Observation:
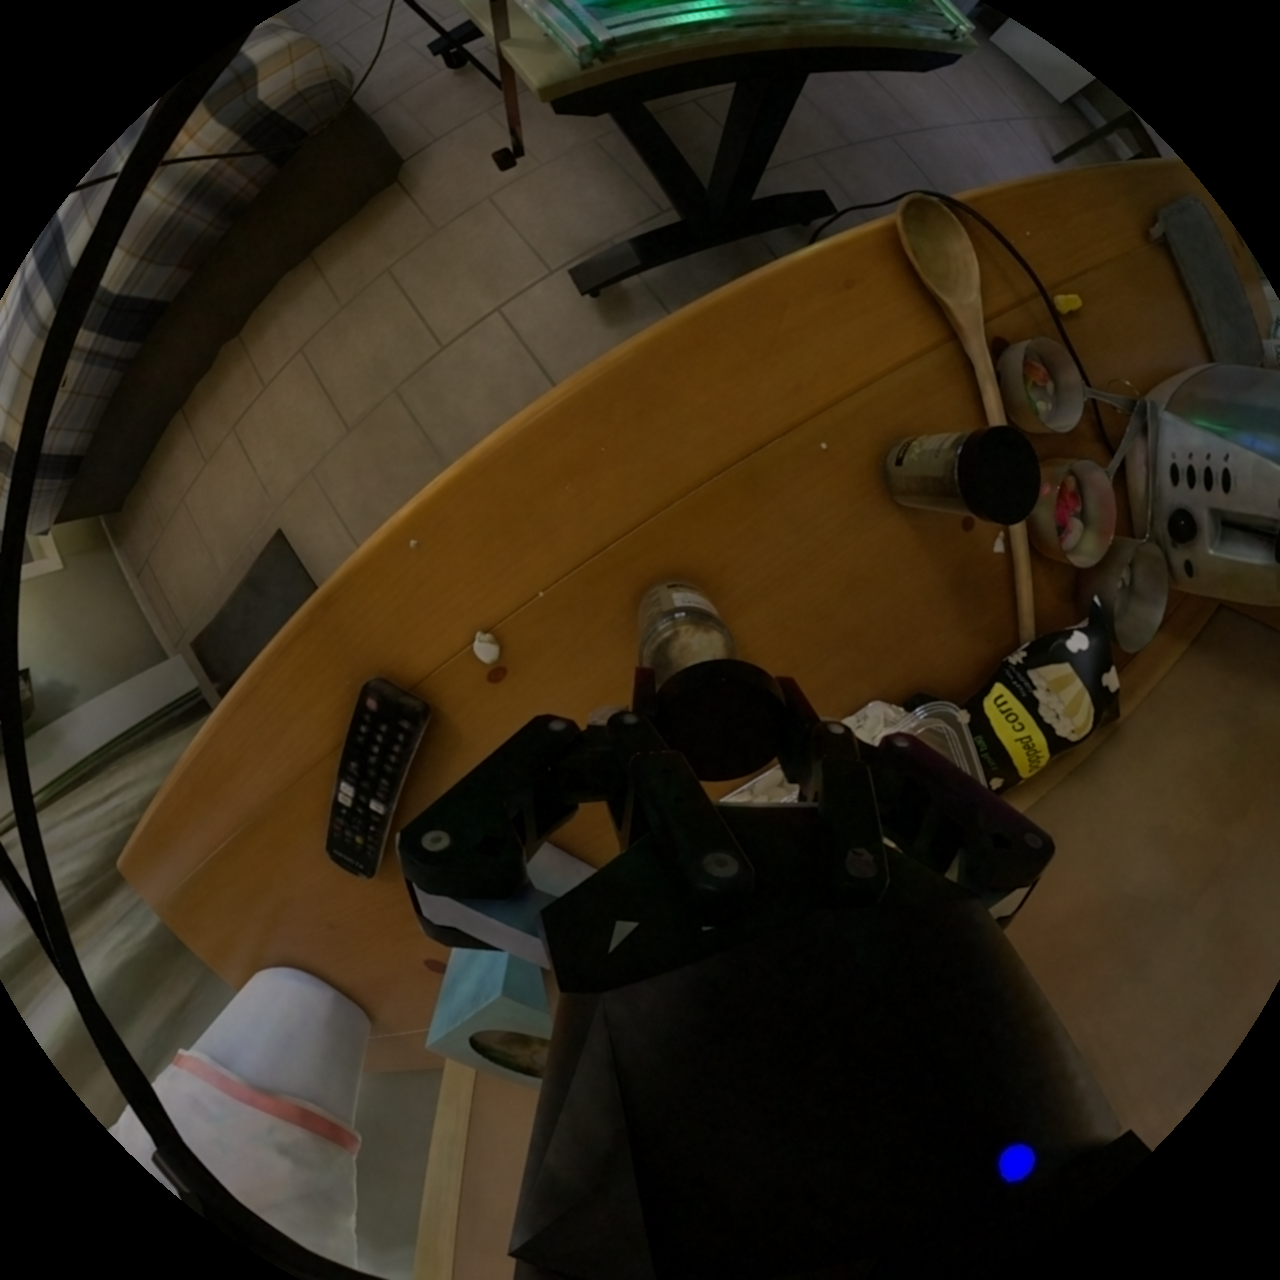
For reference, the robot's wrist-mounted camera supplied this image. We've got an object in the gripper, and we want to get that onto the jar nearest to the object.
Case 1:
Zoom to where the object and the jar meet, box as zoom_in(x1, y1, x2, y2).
zoom_in(590, 590, 820, 820)
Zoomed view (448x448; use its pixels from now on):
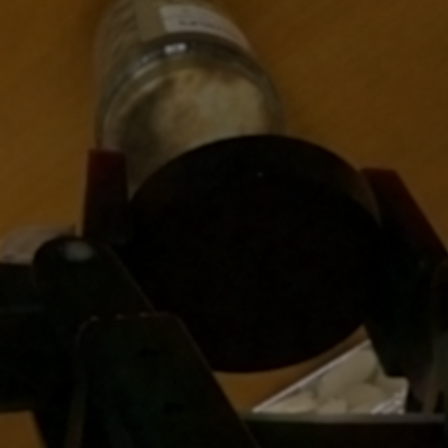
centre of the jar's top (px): [197, 158]
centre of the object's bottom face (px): [249, 240]
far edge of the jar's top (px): [223, 237]
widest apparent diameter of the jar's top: 185 px
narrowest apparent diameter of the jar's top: 170 px
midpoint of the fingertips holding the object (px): [234, 203]
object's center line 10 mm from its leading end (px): [255, 282]
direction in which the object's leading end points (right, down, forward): [0.03, -0.54, 0.84]
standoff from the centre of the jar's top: 31 mm

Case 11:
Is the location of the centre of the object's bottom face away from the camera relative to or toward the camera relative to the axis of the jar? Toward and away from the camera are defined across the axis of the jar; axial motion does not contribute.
away

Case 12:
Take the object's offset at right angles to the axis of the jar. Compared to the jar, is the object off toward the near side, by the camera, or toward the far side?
Toward the far side, 4 mm.

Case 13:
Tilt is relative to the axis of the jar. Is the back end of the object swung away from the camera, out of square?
Yes

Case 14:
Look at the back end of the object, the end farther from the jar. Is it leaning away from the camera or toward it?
Away
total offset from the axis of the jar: 6 mm
